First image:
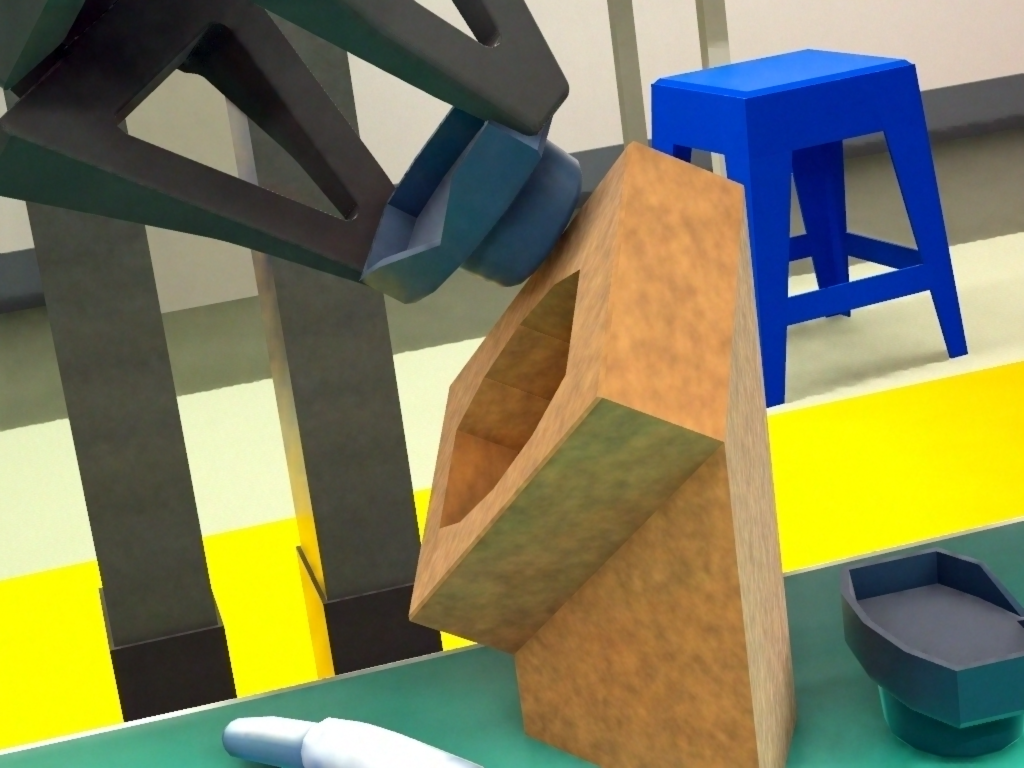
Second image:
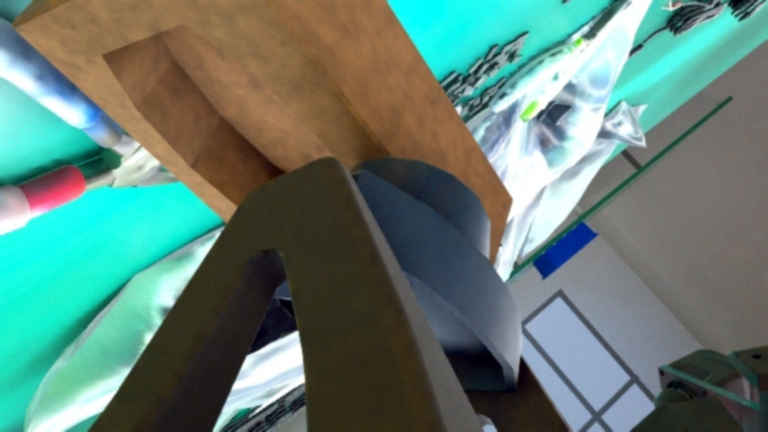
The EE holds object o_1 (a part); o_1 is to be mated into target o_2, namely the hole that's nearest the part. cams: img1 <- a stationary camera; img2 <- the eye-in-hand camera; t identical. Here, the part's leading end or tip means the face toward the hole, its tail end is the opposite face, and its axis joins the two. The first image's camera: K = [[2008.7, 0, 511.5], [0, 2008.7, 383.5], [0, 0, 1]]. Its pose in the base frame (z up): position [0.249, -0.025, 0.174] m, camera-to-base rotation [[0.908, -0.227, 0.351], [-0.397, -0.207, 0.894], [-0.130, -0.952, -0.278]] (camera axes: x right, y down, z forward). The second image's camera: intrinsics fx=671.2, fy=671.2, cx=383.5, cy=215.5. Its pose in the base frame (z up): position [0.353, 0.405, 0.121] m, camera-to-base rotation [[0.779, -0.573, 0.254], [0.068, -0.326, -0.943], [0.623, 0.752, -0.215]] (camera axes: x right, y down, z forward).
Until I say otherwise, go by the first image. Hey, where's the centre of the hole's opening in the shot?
(506, 404)
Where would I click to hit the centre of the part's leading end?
(546, 228)
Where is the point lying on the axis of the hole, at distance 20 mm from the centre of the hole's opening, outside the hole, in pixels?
(402, 366)
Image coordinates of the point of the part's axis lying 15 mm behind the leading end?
(474, 189)
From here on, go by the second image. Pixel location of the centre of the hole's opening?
(251, 156)
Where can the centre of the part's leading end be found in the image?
(417, 202)
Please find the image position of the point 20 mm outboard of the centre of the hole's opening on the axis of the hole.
(200, 245)
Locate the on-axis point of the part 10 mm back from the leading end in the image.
(405, 254)
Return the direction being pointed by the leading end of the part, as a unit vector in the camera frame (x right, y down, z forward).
[0.21, -0.83, 0.51]
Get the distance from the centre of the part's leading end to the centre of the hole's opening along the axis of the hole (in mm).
2
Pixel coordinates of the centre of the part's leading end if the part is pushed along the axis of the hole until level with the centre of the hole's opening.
(421, 191)
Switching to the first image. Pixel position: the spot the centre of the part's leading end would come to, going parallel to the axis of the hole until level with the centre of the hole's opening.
(558, 233)
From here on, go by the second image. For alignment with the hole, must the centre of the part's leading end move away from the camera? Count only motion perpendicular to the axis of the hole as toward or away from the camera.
Yes
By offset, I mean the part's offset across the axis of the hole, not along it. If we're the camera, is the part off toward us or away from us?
toward us
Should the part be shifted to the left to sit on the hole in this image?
Yes
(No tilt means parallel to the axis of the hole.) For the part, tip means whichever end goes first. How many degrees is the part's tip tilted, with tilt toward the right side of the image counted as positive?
-7°
